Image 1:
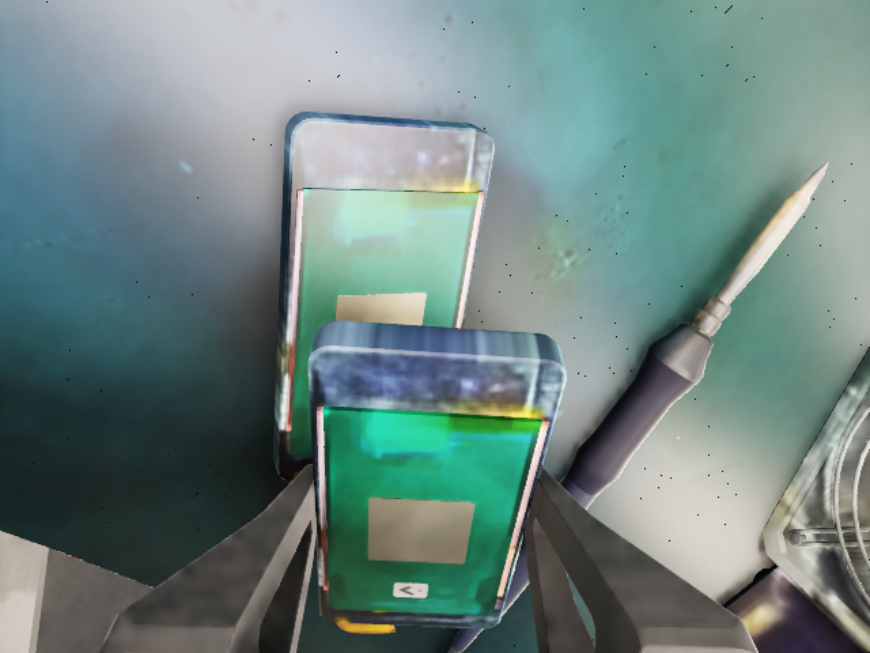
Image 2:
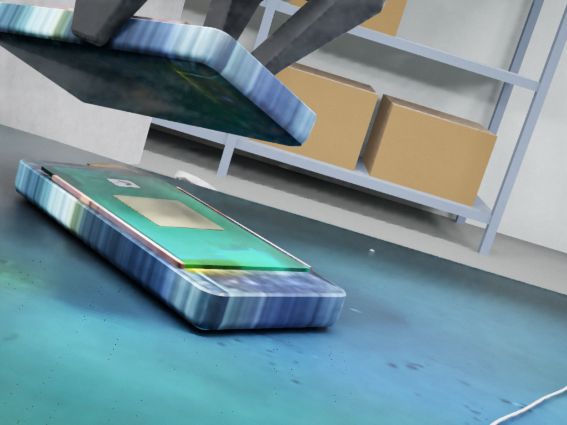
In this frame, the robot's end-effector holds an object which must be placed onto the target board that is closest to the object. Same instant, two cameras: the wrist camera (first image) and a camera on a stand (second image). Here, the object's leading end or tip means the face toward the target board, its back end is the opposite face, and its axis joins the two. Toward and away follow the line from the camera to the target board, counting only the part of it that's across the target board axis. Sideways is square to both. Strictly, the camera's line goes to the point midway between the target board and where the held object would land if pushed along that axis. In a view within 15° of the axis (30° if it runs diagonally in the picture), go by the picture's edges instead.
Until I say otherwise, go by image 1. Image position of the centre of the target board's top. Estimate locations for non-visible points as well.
[381, 332]

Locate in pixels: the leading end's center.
[422, 480]

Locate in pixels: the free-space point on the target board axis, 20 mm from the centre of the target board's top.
[404, 367]

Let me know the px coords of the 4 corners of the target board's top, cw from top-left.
[296, 188], [485, 191], [443, 438], [286, 460]

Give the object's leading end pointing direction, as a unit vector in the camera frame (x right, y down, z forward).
[0.00, -0.62, 0.79]

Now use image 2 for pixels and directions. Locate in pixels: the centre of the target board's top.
[169, 213]

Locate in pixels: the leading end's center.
[134, 89]

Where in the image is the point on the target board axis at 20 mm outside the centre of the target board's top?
[186, 153]

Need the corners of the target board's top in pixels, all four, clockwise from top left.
[33, 162], [161, 176], [315, 267], [181, 263]

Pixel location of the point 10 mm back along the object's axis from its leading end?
[146, 63]

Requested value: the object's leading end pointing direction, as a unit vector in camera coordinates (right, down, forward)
[-0.39, 0.90, -0.18]

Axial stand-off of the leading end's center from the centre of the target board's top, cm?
3.2 cm

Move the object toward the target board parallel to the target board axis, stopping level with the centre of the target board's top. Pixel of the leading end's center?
[109, 181]

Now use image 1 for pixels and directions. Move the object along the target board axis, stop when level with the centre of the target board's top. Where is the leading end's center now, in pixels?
[385, 414]

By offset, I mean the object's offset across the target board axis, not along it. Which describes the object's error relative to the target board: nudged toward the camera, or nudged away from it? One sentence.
It's nudged away from the camera.

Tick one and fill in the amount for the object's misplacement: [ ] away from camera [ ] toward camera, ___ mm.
Away from camera, 28 mm

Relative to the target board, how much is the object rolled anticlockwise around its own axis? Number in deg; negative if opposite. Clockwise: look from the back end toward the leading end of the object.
5

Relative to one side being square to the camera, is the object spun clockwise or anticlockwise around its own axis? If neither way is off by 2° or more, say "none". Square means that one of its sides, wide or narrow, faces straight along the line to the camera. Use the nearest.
clockwise

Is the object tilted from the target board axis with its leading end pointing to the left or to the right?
right

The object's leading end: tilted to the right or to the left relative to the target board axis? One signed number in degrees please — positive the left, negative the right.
-24

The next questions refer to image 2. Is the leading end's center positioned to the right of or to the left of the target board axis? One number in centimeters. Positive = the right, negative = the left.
-2.2

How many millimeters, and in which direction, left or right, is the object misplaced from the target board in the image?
22 mm, left

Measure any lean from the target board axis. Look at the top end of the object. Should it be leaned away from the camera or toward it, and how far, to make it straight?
Toward the camera, 22 degrees

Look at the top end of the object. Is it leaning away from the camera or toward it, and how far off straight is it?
Away from the camera, 22 degrees
